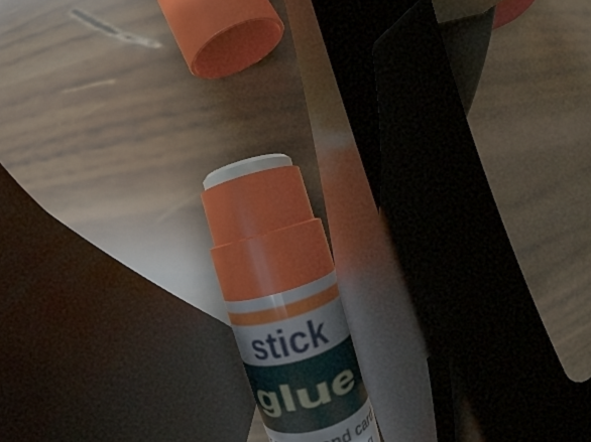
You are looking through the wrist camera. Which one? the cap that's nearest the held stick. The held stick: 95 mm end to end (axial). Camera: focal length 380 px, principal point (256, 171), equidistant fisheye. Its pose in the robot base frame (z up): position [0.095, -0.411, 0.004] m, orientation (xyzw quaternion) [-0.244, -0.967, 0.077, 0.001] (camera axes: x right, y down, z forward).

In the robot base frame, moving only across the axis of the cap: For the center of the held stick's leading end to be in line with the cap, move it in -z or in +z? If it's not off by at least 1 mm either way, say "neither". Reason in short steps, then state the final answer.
Move right ≈ 11.1 mm, along [-1.00, 0.04, 0.08]
Move away from the camera ≈ 0.7 mm, along [-0.08, 0.00, -1.00]
z: 11.1 × 0.08 + 0.7 × -1.0 = 0.2 mm
Answer: neither
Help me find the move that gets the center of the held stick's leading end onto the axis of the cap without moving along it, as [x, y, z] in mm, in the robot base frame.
[-11.1, 0.4, 0.1]
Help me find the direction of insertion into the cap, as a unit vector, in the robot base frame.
[-0.04, -1.00, 0.00]
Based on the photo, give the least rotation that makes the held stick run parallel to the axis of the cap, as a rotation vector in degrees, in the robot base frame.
[-1, 0, 10]
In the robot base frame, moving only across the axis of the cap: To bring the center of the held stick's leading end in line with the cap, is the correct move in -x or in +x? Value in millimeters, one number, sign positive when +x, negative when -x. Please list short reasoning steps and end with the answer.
Move right ≈ 11.1 mm, along [-1.00, 0.04, 0.08]
Move away from the camera ≈ 0.7 mm, along [-0.08, 0.00, -1.00]
x: 11.1 × -1.0 + 0.7 × -0.08 = -11.2 mm
Answer: -11.2
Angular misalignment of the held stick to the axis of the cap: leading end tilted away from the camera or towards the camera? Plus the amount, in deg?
away, 1 degree
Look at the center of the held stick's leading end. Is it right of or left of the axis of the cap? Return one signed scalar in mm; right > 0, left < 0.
-11.1
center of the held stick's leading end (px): (245, 167)
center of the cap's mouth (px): (238, 50)
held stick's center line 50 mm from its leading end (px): (305, 371)
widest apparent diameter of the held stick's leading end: 90 px
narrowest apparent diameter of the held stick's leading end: 16 px
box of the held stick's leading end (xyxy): [202, 152, 289, 181]
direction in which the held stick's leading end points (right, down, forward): [-0.27, -0.95, 0.16]
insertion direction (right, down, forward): [-0.44, -0.89, 0.15]
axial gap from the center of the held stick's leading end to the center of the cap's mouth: 27.6 mm
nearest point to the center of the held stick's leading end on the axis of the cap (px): (289, 146)
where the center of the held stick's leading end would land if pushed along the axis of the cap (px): (197, 69)
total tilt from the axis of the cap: 10 degrees
